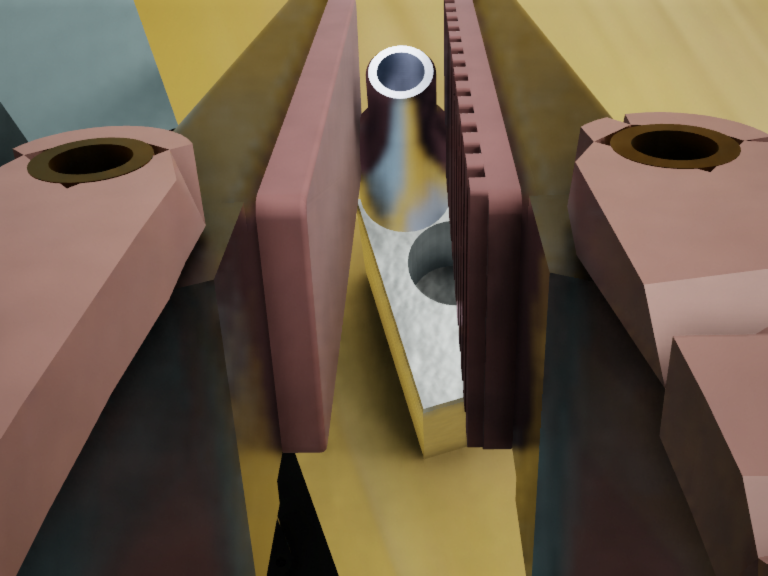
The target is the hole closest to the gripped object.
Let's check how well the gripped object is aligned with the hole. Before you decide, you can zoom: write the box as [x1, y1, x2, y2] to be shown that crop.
[270, 0, 670, 400]
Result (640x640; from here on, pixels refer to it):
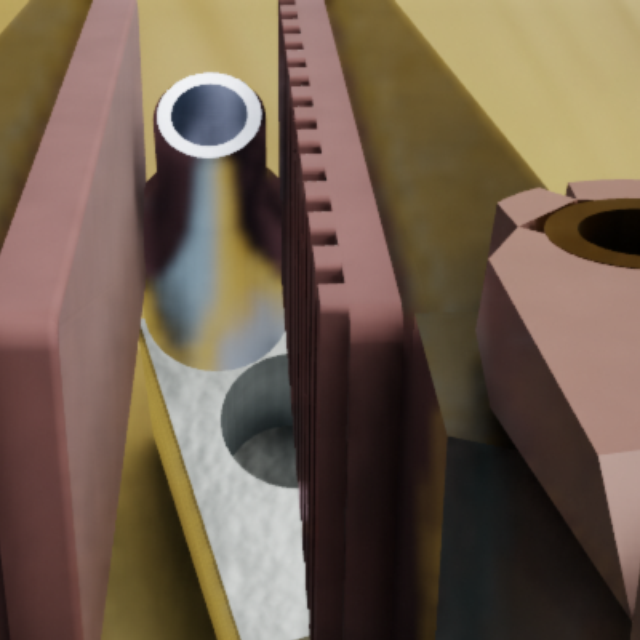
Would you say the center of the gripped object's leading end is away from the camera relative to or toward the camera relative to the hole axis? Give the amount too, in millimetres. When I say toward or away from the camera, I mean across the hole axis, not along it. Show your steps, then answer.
Bottom at [217, 309], hole at [296, 419]
Gap along the axis ≈ 17.4 mm
Pushed straight in, it lands at [222, 407]
Its miss has a component of 12.0 px away from the camera
Scale that way ≈ 9.84 px/mm
Offset = 12.0 / 9.84 = 1.2 mm
Answer: away, 1.2 mm
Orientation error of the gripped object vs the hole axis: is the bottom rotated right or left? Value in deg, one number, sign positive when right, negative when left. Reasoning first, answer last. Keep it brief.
Bottom at [217, 309]
20 mm back along its center line: [211, 160]
If it were straight, that would be at [209, 158]
The difference has a component of 1.6 px right
At about 14.68 px/mm, that's 1.6 / 14.68 = 0.1 mm
Its top leans asin(0.1 / 20) = 0° that way
Answer: 0
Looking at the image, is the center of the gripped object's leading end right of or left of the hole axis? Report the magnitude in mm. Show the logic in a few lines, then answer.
Bottom at [217, 309], hole at [296, 419]
Gap along the axis ≈ 17.4 mm
Pushed straight in, it lands at [222, 407]
Its miss has a component of 73.7 px left
Scale that way ≈ 11.04 px/mm
Offset = 73.7 / 11.04 = 6.7 mm
Answer: left, 6.7 mm
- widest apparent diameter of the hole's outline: 151 px
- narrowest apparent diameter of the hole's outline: 134 px
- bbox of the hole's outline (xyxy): [220, 353, 371, 488]
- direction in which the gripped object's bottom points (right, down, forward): [0.04, 0.41, 0.91]
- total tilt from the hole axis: 1 degree
